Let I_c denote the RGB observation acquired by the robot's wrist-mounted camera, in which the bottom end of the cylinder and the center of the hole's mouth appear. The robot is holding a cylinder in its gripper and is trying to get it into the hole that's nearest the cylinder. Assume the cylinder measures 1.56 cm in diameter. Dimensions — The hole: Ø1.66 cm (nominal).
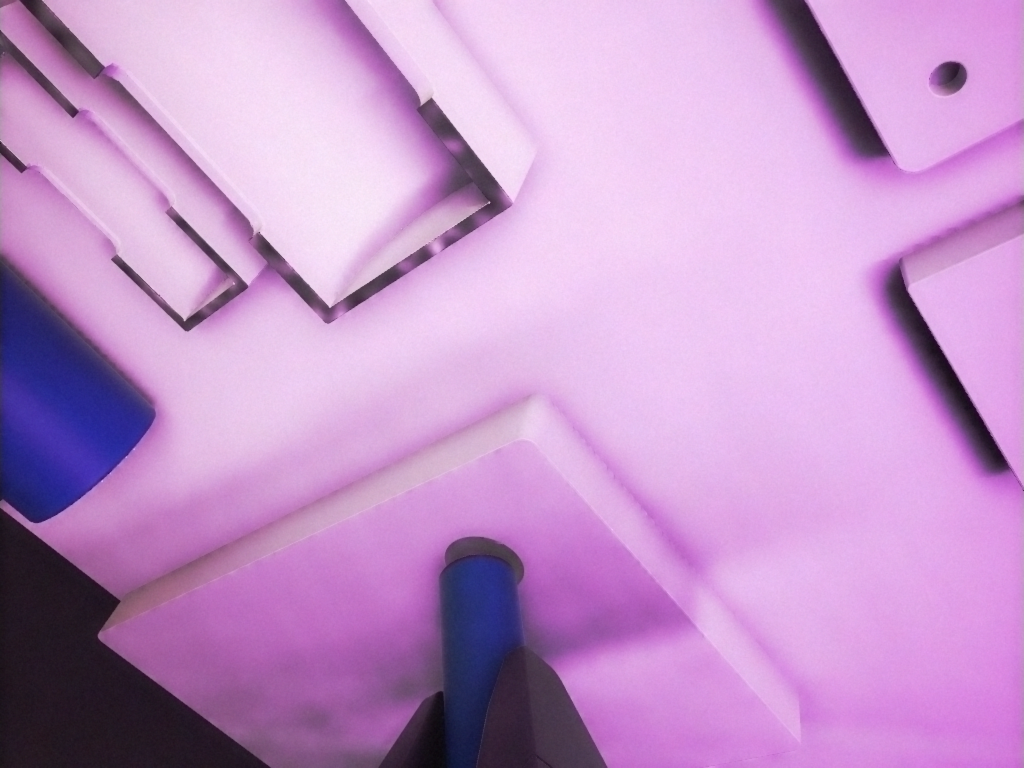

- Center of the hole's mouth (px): [483, 565]
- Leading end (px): [477, 578]
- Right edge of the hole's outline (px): [522, 577]
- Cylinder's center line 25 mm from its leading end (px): [487, 688]
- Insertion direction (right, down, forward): [0.21, -0.60, 0.77]
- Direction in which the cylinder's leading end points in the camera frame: [-0.10, -0.61, 0.79]
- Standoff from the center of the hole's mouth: 5.9 mm
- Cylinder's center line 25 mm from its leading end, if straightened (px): [444, 686]
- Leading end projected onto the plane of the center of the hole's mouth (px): [483, 556]

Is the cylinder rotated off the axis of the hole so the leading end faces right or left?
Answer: Left

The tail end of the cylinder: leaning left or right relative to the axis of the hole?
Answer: Right

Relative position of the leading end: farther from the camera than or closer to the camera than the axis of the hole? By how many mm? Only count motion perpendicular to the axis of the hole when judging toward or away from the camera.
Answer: Closer, 2.9 mm

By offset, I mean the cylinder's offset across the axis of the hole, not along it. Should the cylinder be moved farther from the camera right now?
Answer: Yes
